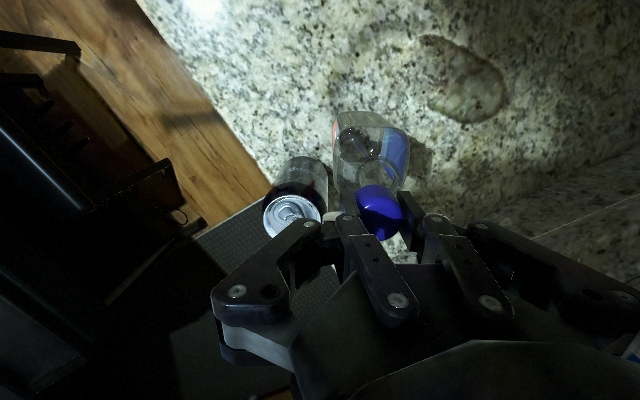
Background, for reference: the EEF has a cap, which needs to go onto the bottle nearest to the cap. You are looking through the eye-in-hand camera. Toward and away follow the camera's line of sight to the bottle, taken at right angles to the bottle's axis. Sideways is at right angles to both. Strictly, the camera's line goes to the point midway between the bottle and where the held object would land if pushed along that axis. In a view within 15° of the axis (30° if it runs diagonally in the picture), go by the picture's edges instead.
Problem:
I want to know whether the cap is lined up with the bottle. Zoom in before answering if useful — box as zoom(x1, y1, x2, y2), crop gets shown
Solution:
zoom(330, 130, 430, 230)
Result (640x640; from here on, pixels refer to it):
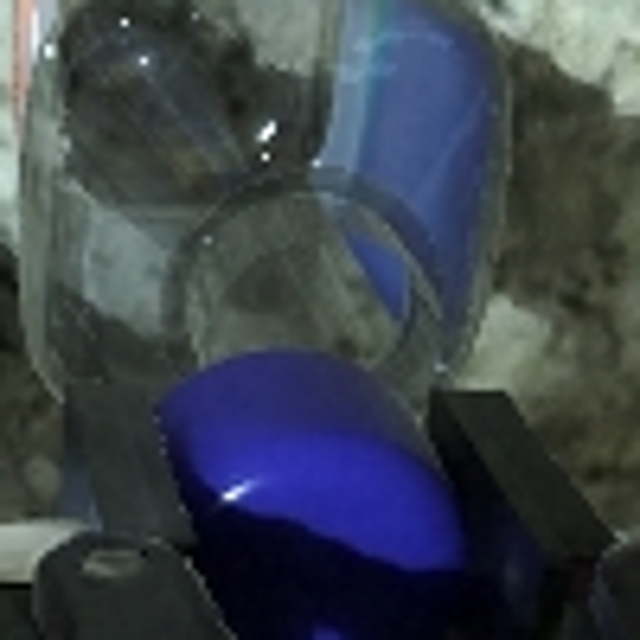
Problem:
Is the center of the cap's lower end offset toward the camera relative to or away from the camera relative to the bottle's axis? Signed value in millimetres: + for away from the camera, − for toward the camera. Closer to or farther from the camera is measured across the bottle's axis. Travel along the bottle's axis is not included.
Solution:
+6
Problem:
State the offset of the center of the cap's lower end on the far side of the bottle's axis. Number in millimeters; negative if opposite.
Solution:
+6
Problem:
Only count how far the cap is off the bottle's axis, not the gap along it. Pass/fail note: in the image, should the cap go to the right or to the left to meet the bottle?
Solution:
To the right
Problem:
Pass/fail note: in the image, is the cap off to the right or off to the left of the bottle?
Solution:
Off to the left
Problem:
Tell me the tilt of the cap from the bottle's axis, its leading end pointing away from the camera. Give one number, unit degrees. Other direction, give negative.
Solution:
-5
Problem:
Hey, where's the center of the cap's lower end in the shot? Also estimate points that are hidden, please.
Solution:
(270, 488)
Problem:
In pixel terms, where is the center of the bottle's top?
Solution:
(323, 350)
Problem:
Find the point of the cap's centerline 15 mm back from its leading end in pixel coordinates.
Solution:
(301, 568)
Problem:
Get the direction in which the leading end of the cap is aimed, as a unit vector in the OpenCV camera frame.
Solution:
[-0.02, -0.48, 0.88]
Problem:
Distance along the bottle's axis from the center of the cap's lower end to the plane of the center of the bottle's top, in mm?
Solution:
13 mm
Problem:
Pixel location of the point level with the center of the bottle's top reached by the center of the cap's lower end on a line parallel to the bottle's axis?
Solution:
(253, 435)
